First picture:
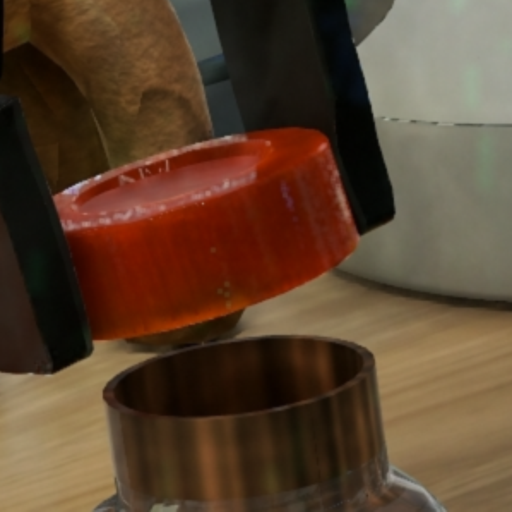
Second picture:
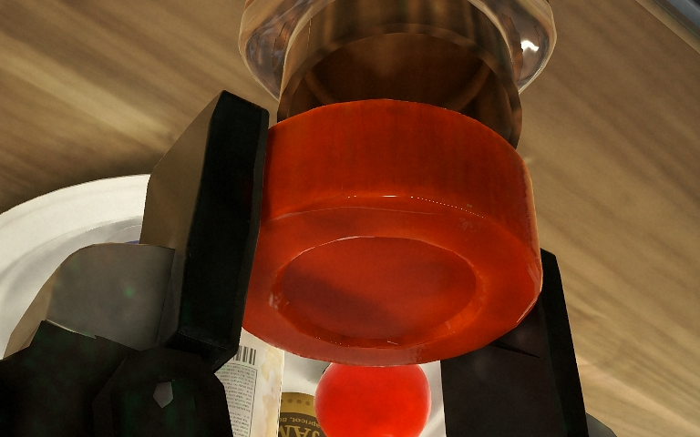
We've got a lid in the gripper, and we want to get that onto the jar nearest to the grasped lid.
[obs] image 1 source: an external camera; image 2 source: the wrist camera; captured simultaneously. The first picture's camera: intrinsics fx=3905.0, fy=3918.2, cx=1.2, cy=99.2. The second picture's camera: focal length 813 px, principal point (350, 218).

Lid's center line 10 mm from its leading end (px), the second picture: (377, 264)
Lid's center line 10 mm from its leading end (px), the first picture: (181, 214)
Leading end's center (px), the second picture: (377, 206)
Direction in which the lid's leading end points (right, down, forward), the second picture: [0.02, -0.80, 0.59]
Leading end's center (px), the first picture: (202, 284)
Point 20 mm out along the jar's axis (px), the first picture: (218, 233)
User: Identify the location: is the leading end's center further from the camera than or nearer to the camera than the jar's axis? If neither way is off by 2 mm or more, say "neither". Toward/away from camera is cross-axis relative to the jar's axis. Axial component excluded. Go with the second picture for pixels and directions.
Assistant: Further
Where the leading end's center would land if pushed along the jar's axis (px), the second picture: (377, 152)
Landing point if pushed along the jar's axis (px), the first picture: (214, 370)
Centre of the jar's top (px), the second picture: (398, 130)
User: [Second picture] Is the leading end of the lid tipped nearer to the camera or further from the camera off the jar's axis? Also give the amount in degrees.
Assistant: 9° nearer
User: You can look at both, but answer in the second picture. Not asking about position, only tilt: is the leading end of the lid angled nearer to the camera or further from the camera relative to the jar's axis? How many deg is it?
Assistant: 9° nearer
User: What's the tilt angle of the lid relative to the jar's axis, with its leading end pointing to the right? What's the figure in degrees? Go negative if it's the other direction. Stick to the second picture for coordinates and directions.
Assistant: 0
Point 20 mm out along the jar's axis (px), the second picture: (401, 224)
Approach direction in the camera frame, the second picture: [0.02, -0.70, 0.71]
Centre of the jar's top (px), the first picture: (238, 376)
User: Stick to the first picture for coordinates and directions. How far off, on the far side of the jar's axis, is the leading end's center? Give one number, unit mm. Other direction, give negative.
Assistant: 4.3
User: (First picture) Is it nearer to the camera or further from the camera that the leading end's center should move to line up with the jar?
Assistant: Nearer
